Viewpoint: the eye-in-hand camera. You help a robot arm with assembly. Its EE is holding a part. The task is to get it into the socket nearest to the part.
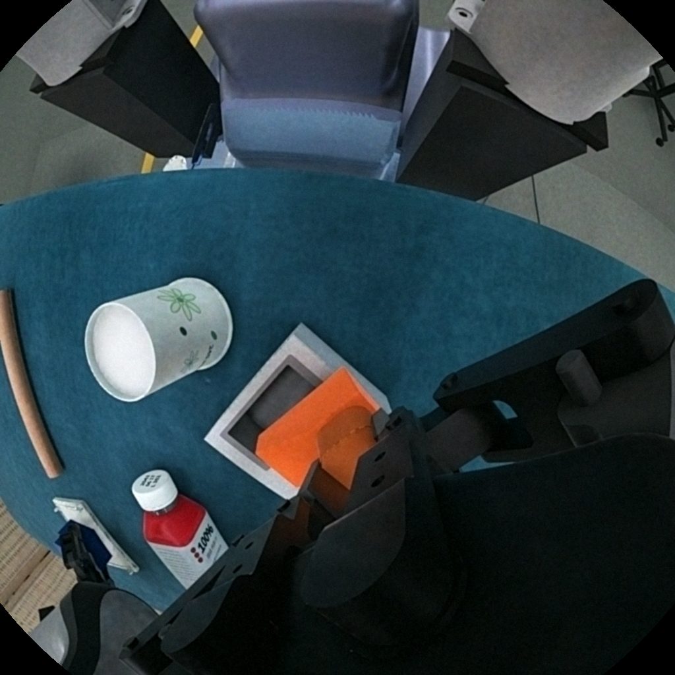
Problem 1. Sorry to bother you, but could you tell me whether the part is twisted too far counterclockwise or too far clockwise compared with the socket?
Clockwise
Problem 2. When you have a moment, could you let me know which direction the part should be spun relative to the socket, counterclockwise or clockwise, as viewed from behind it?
Counterclockwise
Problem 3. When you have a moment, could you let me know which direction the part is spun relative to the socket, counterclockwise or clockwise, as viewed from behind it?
Clockwise
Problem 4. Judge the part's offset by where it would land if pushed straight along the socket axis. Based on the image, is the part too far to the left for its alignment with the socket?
No
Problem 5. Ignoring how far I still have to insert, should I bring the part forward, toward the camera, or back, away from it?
I should bring it back.
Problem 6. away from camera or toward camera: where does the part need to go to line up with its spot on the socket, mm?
away from camera, 14 mm
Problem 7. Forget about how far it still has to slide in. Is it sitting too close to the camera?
Yes
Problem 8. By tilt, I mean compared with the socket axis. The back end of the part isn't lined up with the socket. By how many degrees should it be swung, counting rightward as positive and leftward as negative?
-8°
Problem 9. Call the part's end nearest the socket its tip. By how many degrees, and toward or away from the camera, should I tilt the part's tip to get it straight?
4 degrees, toward the camera.
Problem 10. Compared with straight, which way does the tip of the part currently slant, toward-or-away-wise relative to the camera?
Away from the camera
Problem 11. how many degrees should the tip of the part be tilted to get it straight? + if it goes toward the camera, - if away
+4°
